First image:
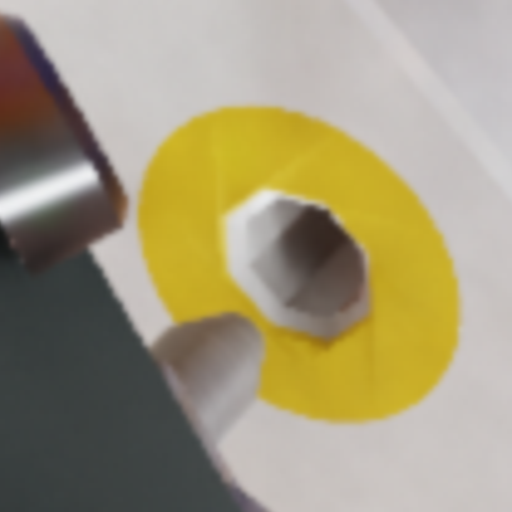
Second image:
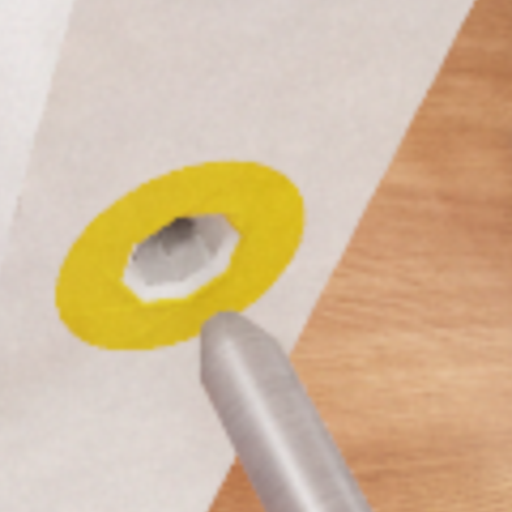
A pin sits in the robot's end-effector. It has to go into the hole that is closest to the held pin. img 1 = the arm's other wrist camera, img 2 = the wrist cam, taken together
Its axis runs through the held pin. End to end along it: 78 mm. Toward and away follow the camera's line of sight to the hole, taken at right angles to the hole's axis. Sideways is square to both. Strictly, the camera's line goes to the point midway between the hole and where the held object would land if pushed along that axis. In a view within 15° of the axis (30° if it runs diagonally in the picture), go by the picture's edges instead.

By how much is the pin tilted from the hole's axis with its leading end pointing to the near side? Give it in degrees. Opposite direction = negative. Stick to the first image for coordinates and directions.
-2
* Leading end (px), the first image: (239, 335)
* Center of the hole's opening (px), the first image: (296, 268)
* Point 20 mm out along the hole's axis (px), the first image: (147, 417)
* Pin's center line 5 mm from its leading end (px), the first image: (204, 373)
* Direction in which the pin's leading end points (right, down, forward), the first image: [0.49, -0.52, 0.70]
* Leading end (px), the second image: (220, 323)
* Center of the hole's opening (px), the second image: (182, 260)
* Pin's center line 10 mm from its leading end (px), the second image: (263, 406)
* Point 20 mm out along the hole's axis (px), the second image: (271, 422)
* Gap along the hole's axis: 8.7 mm
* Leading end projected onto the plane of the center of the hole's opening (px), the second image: (183, 257)
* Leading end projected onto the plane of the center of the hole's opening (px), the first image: (301, 273)
